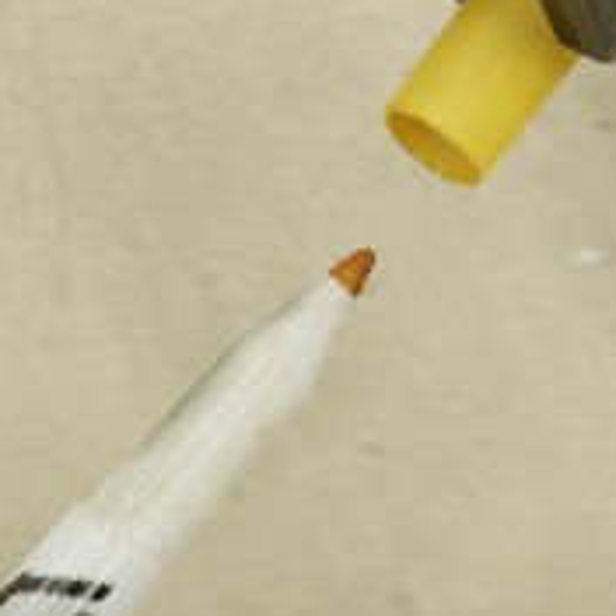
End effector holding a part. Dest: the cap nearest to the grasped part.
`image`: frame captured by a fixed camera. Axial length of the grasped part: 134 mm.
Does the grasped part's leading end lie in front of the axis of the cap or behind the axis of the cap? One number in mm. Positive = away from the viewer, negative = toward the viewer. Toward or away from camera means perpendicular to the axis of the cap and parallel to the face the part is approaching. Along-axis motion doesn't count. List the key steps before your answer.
Leading end at (371, 250), cap at (430, 147)
Gap along the axis ≈ 10.3 mm
Pushed straight in, it lands at (441, 160)
Its miss has a component of 4.1 px away from the viewer
Scale that way ≈ 3.5 px/mm
Offset = 4.1 / 3.5 = 1.2 mm
Answer: 1.2
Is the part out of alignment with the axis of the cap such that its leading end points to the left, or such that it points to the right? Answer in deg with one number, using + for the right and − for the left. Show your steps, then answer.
Leading end at (371, 250)
30 mm back along its center line: (148, 509)
If it were straight, that would be at (164, 520)
The difference has a component of 20.0 px to the left
At about 11.82 px/mm, that's 20.0 / 11.82 = 1.7 mm
Its back end leans asin(1.7 / 30) = 3° that way, so its leading end points to the right
Answer: 3
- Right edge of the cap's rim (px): (473, 180)
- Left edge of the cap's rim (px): (388, 114)
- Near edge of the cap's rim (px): (441, 134)
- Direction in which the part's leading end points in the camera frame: [0.65, -0.72, 0.25]
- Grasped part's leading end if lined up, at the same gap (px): (361, 237)
